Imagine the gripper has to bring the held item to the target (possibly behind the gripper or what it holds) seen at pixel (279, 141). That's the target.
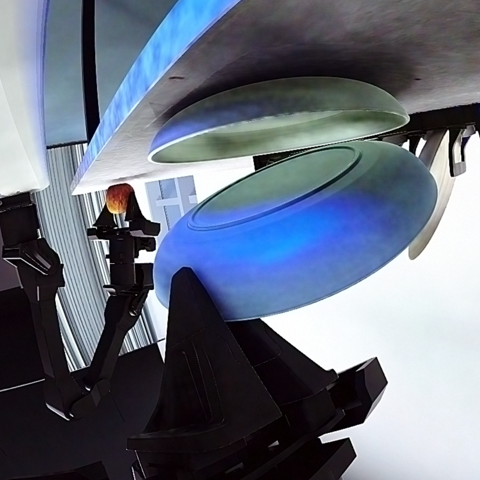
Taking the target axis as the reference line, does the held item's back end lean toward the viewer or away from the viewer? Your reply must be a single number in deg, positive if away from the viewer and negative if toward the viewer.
12.0
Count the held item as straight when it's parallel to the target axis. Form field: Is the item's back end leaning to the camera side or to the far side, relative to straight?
The back end leans 12.0° to the far side.
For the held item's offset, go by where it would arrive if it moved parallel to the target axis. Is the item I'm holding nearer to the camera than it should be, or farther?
It's nearer than it should be.
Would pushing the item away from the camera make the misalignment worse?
No
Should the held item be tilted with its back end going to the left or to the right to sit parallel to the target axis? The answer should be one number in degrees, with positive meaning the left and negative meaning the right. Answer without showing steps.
14.0
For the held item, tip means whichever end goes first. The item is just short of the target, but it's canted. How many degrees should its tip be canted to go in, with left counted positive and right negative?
-14.0°
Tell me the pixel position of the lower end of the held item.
(271, 179)
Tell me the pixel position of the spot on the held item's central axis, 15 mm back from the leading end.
(280, 200)
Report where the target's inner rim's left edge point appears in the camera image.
(162, 163)
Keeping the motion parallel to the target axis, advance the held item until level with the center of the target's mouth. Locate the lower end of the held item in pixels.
(264, 138)
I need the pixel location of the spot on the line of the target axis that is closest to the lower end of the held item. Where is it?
(285, 177)
